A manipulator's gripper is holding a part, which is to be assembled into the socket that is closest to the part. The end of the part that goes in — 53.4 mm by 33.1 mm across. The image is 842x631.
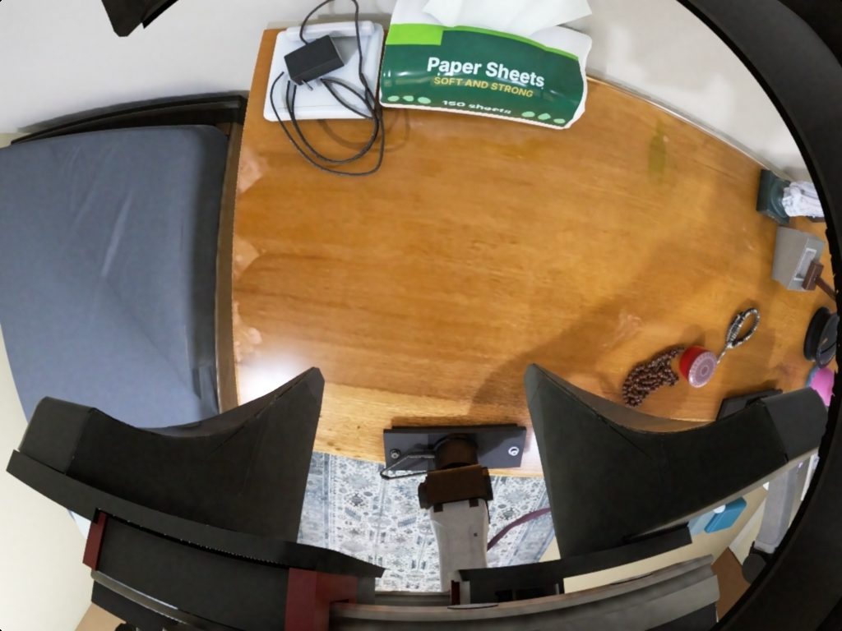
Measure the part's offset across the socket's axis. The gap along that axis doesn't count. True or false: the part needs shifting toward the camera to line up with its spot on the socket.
True

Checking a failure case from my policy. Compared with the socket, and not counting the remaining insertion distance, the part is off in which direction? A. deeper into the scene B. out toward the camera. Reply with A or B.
A

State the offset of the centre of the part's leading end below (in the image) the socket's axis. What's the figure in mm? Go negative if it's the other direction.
6.9

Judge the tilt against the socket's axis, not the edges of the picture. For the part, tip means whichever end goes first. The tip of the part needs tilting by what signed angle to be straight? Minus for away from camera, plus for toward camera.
+4°

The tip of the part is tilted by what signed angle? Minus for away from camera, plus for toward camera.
-4°

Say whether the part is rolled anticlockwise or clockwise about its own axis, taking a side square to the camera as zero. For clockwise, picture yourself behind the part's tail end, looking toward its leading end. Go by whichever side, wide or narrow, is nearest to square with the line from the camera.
anticlockwise
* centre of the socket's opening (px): (805, 264)
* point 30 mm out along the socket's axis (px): (815, 274)
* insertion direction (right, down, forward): [0.05, -0.60, 0.80]
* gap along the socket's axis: 3.5 mm
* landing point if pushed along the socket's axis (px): (809, 273)
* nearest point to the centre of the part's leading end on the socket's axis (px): (806, 265)
